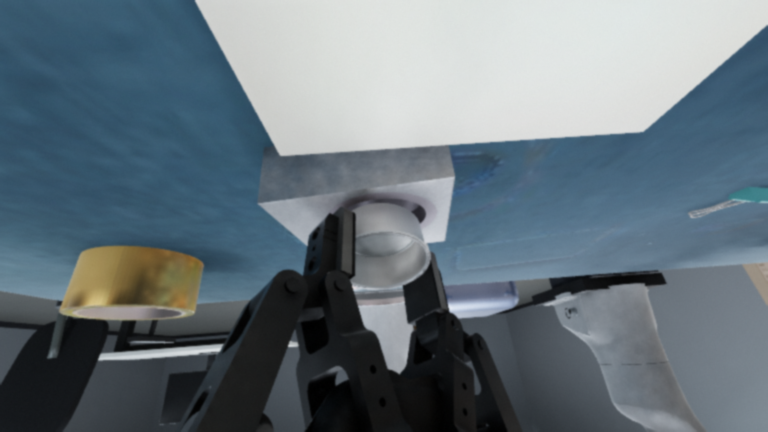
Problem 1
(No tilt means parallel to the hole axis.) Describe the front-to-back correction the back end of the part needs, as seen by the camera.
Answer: Leaning away from the camera
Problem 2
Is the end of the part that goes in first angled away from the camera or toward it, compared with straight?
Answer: away
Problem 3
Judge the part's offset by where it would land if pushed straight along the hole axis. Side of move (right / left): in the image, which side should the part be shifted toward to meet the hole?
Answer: Right
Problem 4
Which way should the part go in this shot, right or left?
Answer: It should go right.
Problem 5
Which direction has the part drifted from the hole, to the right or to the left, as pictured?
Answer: It has drifted to the left.
